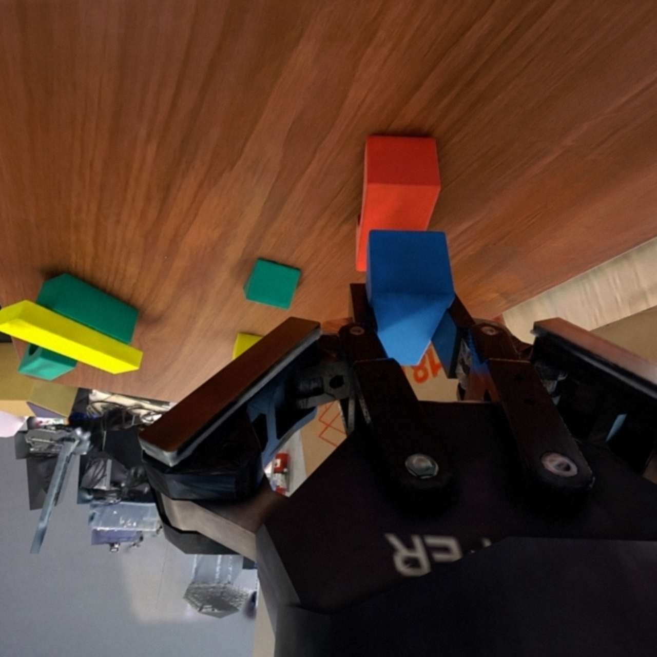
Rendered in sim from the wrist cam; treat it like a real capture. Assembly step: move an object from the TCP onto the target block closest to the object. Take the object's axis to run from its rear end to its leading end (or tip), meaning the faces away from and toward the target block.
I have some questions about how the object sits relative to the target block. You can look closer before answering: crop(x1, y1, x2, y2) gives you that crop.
crop(270, 150, 530, 410)
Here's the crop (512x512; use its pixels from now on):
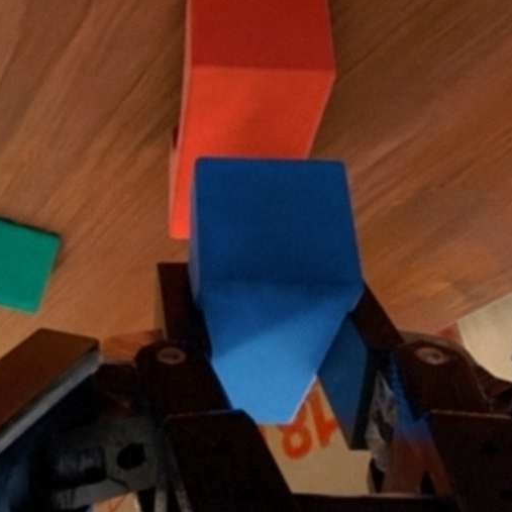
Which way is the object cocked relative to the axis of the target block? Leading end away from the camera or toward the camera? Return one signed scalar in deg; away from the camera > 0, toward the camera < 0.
1
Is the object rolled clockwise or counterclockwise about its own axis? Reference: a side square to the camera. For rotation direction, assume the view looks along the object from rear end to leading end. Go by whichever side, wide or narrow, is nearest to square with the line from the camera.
Clockwise
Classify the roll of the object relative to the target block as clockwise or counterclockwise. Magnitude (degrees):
0°
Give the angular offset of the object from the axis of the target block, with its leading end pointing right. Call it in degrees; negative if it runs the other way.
-1
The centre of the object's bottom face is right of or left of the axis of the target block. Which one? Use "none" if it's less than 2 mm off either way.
none
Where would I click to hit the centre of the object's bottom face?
x=244, y=248
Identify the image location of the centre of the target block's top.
x=241, y=168
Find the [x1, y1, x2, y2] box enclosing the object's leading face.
[168, 153, 346, 318]
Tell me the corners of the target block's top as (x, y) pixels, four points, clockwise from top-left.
x=190, y=68, x=339, y=73, x=279, y=244, x=168, y=239
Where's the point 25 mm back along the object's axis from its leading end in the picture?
x=251, y=347
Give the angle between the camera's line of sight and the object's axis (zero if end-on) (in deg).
55°
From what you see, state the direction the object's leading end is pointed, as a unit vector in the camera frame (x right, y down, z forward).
[0.01, -0.88, 0.47]
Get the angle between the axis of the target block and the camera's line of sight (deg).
51°
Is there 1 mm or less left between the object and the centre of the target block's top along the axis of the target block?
No
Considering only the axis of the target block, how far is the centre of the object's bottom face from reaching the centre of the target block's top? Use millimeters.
22.4 mm
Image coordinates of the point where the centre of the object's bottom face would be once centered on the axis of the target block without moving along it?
x=244, y=249
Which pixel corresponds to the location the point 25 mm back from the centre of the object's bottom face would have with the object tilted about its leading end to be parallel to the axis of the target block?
x=248, y=349
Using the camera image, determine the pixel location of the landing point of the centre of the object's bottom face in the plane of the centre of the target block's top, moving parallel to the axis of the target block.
x=240, y=168
